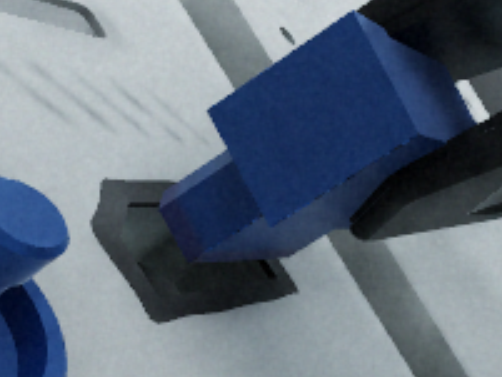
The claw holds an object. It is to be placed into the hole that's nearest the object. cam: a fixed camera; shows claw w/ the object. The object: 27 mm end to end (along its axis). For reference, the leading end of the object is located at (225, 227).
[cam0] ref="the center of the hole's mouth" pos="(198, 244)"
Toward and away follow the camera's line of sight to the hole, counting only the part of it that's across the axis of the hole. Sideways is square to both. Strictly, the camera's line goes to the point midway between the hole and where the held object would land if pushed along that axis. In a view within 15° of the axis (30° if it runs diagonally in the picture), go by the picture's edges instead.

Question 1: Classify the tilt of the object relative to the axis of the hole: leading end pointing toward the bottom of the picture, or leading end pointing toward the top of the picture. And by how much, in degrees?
Up, 3°
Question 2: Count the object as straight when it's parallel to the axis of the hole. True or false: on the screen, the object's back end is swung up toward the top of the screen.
False
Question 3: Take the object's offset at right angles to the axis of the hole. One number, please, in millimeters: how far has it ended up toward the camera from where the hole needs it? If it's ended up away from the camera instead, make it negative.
-3 mm
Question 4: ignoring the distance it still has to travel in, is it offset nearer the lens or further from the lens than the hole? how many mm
further from the lens, 3 mm
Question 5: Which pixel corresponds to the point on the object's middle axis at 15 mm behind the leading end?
(339, 154)
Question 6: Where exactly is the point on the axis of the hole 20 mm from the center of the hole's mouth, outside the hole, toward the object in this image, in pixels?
(349, 134)
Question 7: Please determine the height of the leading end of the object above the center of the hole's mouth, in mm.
2 mm
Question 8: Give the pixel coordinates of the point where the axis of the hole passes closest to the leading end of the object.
(210, 235)
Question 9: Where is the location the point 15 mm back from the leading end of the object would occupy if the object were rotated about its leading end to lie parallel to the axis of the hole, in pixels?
(334, 148)
